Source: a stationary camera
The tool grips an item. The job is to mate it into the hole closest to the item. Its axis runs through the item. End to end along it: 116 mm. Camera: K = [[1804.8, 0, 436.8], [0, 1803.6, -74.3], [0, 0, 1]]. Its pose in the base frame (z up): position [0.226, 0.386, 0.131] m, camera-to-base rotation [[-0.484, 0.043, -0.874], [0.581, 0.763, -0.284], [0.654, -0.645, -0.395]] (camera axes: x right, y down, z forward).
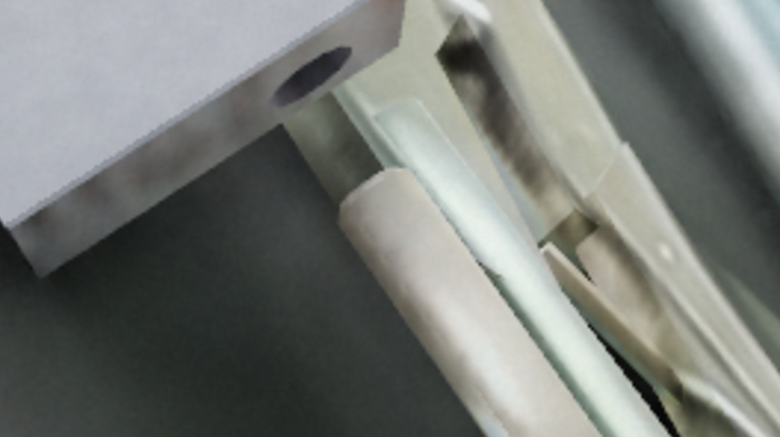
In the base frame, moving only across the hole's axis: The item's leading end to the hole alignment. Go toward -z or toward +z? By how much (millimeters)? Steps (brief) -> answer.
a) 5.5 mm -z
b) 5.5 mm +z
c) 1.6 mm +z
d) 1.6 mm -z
Move to the right ≈ 2.0 mm, along [-0.51, 0.00, 0.86]
Move further from the camera ≈ -7.5 mm, along [-0.86, 0.00, -0.51]
z: 2.0 × 0.86 + -7.5 × -0.51 = 5.5 mm
Answer: b
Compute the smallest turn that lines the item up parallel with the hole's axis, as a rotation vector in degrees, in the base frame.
[0, 0, 0]
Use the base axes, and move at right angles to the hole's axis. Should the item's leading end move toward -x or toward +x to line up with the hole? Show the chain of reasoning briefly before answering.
Move to the right ≈ 2.0 mm, along [-0.51, 0.00, 0.86]
Move further from the camera ≈ -7.5 mm, along [-0.86, 0.00, -0.51]
x: 2.0 × -0.51 + -7.5 × -0.86 = 5.4 mm
Answer: +x
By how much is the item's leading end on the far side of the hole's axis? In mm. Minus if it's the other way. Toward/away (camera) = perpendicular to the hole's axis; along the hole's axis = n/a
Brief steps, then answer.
Leading end at (367, 187), hole at (310, 77)
Gap along the axis ≈ 12.4 mm
Pushed straight in, it lands at (306, 101)
Its miss has a component of 17.0 px further from the camera
Scale that way ≈ 2.26 px/mm
Offset = 17.0 / 2.26 = 7.5 mm
Answer: 7.5
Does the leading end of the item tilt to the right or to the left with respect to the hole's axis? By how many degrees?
0°
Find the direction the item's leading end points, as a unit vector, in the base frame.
[0.00, -1.00, 0.01]
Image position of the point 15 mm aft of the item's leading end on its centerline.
(444, 297)
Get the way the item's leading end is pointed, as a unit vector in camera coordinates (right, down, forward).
[-0.58, -0.77, 0.28]
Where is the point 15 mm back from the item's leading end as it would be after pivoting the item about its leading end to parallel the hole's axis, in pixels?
(445, 296)
